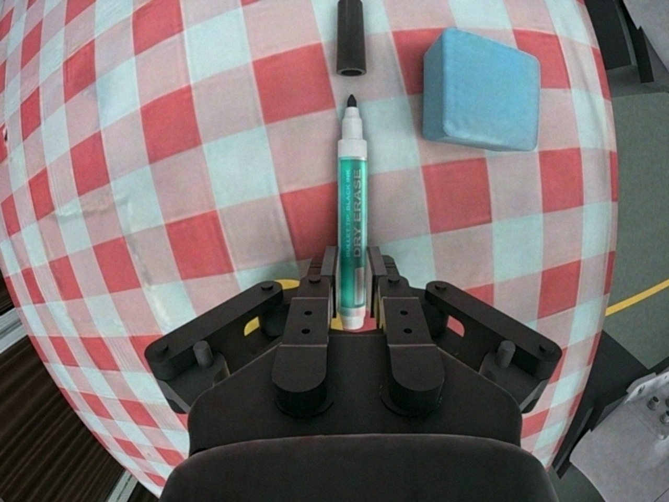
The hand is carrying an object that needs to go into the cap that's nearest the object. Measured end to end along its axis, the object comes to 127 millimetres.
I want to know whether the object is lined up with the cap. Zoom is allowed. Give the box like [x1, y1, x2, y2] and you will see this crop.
[300, 60, 400, 160]
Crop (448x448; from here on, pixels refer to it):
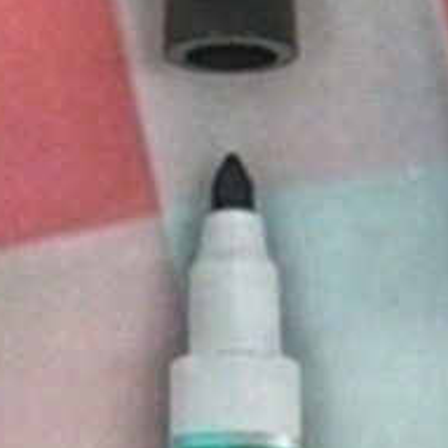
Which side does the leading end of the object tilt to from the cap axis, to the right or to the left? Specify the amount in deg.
0°
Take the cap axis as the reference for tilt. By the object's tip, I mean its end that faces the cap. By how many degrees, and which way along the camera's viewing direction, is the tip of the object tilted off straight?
7° away from the camera
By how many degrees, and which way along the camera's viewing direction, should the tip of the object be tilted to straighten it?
7° toward the camera
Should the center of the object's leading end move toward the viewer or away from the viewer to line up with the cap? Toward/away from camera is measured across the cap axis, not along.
toward
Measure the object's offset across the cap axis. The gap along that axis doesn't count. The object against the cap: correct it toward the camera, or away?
toward the camera
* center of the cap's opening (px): (231, 56)
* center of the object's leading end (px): (232, 154)
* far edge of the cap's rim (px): (231, 69)
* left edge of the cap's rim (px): (183, 57)
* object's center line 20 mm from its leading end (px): (234, 311)
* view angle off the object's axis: 70°
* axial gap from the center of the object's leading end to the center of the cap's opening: 11.3 mm
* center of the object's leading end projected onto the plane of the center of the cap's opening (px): (230, 67)
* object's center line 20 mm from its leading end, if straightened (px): (233, 314)
